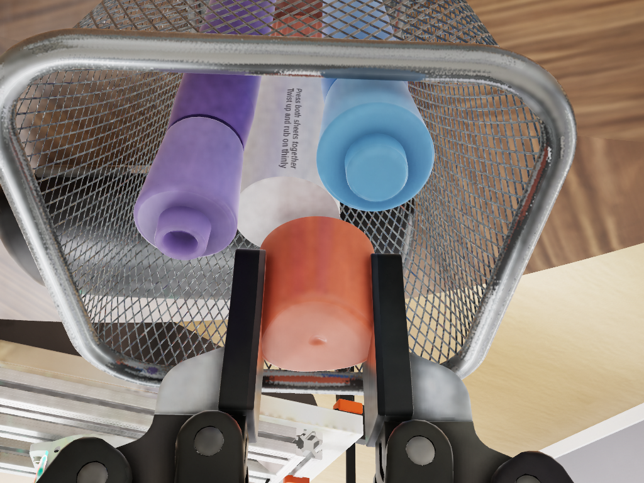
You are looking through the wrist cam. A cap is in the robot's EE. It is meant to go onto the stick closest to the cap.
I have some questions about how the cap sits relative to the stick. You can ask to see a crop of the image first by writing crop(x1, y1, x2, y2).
crop(180, 110, 480, 410)
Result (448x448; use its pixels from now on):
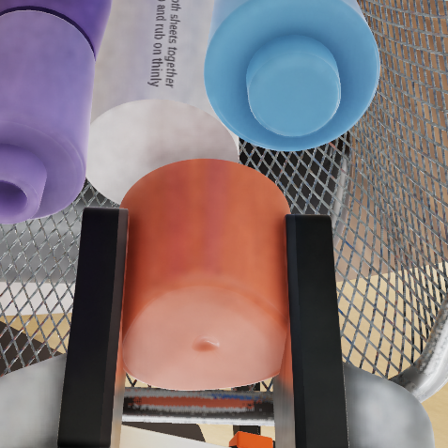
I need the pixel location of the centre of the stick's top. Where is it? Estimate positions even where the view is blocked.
(159, 160)
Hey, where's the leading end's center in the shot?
(204, 221)
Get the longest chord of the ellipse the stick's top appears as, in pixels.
161 px
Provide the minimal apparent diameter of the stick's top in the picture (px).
114 px
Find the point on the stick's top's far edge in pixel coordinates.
(157, 214)
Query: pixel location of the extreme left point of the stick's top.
(78, 156)
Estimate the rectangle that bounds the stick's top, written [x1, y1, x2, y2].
[78, 98, 239, 214]
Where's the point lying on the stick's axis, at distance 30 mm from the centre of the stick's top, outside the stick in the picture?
(147, 307)
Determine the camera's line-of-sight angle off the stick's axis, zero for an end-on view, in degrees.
44 degrees
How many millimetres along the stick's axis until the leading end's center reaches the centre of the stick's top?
9 mm
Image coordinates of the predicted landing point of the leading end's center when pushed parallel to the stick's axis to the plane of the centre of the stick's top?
(205, 182)
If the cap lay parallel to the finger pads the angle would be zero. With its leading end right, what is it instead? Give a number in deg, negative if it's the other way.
-1
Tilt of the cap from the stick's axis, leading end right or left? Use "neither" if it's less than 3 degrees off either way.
neither
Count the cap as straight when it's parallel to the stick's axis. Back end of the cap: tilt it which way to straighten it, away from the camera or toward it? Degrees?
Away from the camera, 2°
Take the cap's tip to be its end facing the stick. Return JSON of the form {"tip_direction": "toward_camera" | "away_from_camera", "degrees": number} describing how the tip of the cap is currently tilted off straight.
{"tip_direction": "away_from_camera", "degrees": 2}
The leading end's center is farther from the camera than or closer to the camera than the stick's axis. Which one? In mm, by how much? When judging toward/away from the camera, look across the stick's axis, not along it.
Farther, 5 mm
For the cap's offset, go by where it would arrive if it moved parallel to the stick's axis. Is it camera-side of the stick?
No.
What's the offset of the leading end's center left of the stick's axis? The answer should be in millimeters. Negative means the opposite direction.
-8
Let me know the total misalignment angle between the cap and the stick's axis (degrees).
3 degrees
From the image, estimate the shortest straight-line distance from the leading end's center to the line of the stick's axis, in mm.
9 mm
